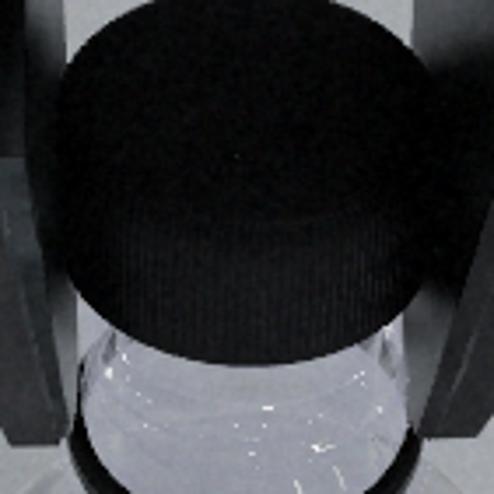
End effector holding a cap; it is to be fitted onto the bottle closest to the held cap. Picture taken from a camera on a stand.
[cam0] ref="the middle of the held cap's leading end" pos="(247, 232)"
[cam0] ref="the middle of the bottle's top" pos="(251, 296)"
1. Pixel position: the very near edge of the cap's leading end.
(242, 369)
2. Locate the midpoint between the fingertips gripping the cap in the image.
(242, 289)
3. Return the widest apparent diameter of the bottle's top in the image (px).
305 px
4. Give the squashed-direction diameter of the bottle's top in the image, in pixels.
214 px
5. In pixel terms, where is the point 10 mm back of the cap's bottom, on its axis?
(249, 138)
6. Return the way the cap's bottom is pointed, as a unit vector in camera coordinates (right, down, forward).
[-0.09, 0.67, 0.73]
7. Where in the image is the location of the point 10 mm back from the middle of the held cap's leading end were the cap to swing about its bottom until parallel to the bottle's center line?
(250, 138)
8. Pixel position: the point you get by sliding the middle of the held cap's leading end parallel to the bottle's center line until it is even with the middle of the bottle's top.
(245, 280)
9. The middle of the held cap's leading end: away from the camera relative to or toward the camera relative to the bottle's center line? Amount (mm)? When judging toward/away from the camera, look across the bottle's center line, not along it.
away, 1.8 mm
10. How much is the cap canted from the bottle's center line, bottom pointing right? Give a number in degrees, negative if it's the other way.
0
